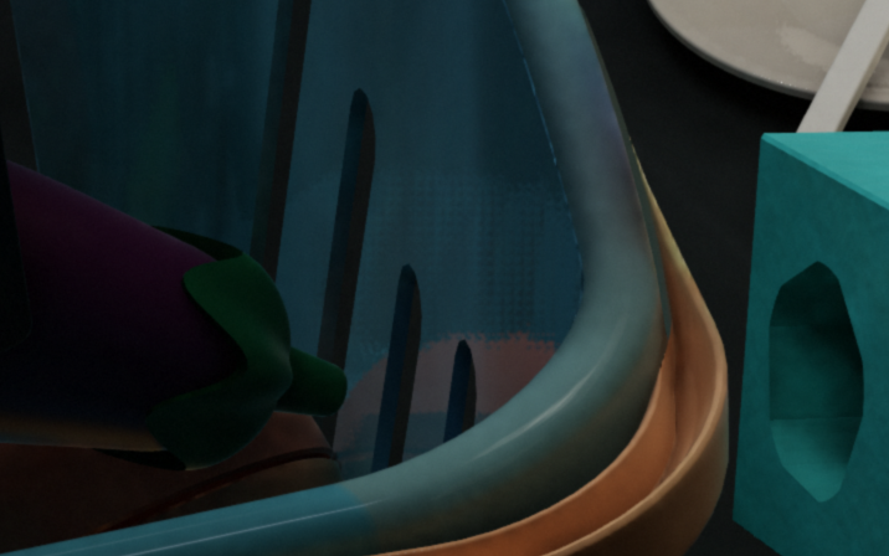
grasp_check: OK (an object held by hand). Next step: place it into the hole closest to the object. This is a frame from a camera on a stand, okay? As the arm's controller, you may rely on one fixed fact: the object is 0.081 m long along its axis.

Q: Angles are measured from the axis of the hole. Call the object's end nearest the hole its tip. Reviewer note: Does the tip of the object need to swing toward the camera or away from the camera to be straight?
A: The tip needs to swing 8° toward the camera.
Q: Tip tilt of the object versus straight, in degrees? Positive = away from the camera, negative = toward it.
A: +8°
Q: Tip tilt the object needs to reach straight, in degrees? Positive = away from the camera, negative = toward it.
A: -8°
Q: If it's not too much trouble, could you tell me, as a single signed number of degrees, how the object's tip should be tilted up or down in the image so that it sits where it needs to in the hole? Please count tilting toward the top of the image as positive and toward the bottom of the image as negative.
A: +15°
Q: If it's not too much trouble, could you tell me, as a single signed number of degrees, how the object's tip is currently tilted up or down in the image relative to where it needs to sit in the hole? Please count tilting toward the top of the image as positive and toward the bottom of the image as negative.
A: -15°
